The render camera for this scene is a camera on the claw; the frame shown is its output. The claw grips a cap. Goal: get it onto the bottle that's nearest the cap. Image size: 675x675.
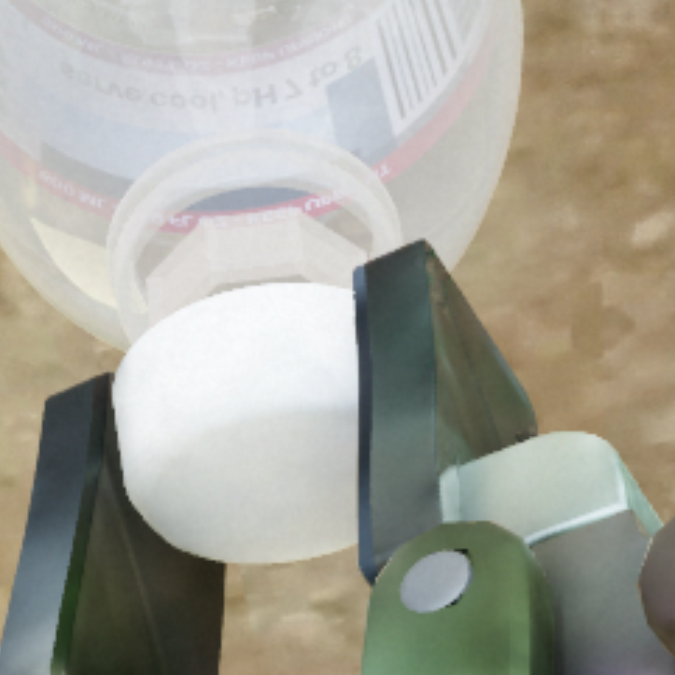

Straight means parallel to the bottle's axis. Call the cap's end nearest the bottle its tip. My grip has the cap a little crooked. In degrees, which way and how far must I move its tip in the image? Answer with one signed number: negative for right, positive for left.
-2°
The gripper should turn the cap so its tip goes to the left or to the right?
So the tip goes to the right.
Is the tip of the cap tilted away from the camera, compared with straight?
No
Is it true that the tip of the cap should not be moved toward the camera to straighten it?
Yes
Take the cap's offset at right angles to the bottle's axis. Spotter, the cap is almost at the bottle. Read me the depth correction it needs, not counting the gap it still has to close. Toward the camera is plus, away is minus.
-2 mm
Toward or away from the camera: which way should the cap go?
Away from the camera
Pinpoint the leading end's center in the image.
(267, 377)
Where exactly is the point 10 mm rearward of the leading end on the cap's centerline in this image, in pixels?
(284, 478)
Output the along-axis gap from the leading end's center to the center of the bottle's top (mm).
5 mm
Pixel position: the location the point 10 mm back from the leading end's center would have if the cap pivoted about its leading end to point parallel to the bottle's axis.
(278, 459)
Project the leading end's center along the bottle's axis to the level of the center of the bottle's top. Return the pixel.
(262, 336)
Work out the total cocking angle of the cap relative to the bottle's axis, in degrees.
14°
